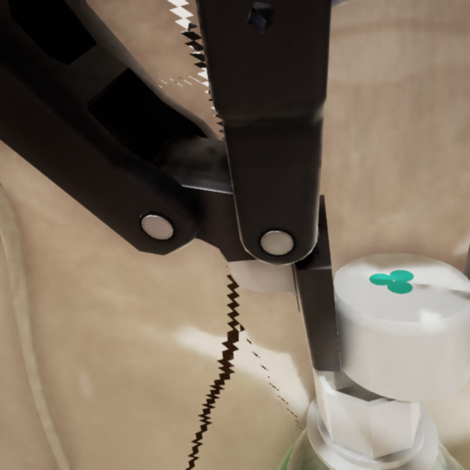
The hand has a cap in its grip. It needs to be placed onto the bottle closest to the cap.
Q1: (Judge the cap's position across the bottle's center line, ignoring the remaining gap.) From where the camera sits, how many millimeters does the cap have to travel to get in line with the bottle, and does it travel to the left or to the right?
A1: 7.8 mm, to the left

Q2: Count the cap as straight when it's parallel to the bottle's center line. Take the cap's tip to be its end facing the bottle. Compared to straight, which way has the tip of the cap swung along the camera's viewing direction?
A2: Away from the camera
